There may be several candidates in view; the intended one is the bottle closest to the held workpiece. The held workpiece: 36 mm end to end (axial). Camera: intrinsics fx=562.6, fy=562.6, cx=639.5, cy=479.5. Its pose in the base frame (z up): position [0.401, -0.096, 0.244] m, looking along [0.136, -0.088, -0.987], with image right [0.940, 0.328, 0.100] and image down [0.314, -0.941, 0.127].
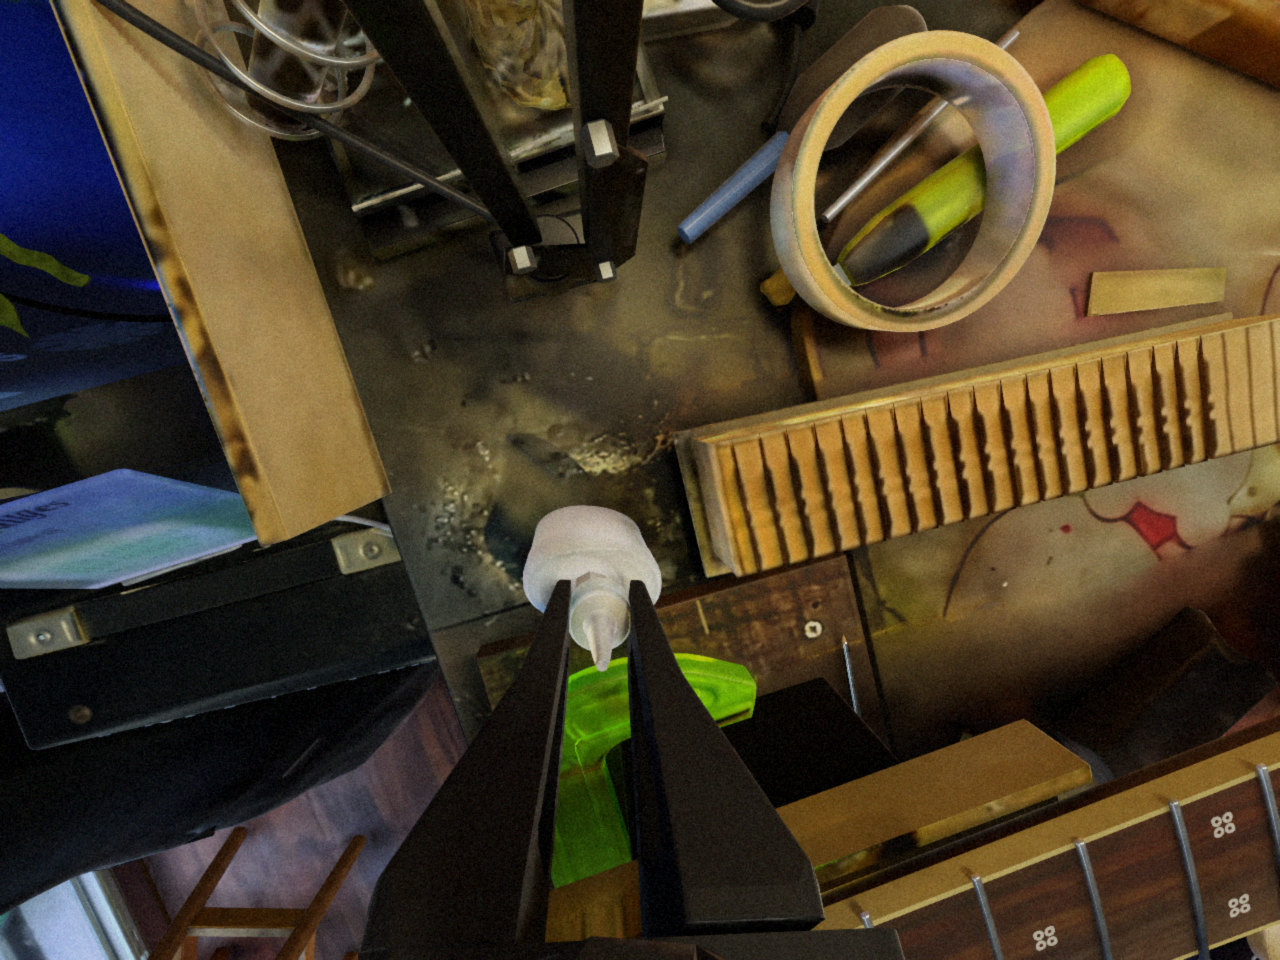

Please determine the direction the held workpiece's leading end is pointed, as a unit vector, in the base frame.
[0.02, -0.01, -1.00]
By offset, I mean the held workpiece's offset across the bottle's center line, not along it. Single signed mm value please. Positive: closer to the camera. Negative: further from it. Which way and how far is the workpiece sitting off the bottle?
2.9
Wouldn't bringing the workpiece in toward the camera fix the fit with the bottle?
No
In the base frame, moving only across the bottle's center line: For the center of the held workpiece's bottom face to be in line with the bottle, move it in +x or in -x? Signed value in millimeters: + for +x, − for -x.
-0.6
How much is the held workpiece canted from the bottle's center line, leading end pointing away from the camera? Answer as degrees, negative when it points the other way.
+0.7
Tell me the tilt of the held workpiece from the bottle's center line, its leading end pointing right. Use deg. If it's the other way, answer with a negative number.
+0.7
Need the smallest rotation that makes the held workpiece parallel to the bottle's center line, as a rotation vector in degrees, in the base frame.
[0, 1, 0]
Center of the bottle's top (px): x=592, y=599
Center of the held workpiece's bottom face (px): x=599, y=607
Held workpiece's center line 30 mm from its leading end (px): x=601, y=654
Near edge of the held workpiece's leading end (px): x=597, y=577
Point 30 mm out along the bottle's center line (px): x=594, y=641
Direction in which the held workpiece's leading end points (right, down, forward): [-0.09, -0.12, 0.99]
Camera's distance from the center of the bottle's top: 17.0 cm
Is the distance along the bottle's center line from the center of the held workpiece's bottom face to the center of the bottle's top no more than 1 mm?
No
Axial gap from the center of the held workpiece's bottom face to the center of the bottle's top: 15.1 mm
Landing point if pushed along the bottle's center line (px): x=597, y=589
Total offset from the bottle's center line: 3.4 mm
